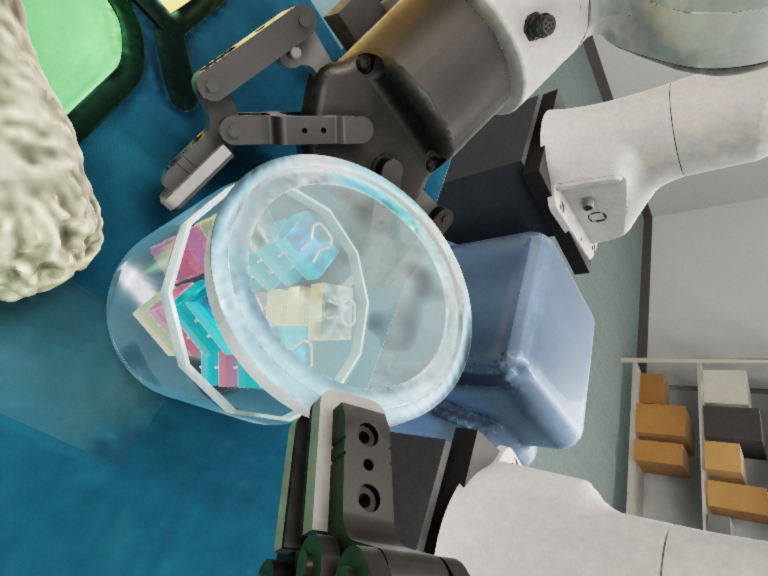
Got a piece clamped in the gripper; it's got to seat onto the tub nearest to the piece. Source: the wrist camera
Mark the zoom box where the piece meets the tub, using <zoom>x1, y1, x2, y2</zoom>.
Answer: <zoom>100, 116, 560, 576</zoom>
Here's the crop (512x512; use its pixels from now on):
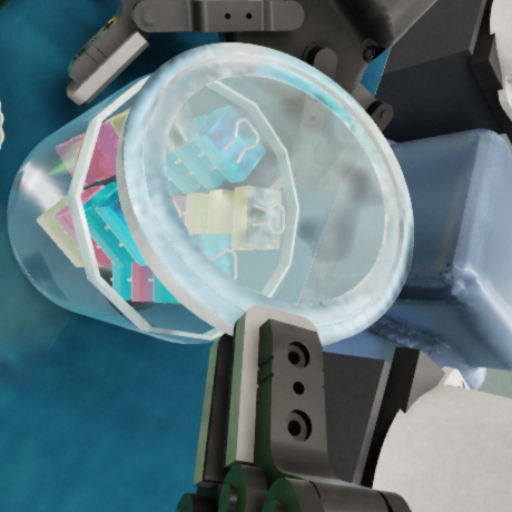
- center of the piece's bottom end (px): (279, 187)
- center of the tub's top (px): (210, 203)
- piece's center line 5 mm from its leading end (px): (287, 181)
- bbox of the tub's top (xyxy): [77, 73, 299, 338]
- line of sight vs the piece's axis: 40 deg
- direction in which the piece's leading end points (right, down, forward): [-0.54, 0.41, 0.73]
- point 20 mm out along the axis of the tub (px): (247, 198)
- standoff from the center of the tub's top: 30.9 mm
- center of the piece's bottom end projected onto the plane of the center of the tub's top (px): (220, 196)
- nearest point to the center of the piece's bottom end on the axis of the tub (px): (269, 195)
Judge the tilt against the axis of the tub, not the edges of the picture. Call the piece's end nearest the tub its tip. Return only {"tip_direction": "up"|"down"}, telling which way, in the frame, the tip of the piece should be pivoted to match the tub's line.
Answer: {"tip_direction": "up"}
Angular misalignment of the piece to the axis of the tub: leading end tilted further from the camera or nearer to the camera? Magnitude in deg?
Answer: further, 11 deg
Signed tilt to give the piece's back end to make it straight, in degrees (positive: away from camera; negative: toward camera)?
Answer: +11°
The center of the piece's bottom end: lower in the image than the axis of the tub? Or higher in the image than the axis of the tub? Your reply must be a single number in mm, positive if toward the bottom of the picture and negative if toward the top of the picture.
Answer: -2.2
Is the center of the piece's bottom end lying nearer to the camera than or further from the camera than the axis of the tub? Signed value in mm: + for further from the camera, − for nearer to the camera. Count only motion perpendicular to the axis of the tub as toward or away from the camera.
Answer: 5.1
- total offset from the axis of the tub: 5.6 mm
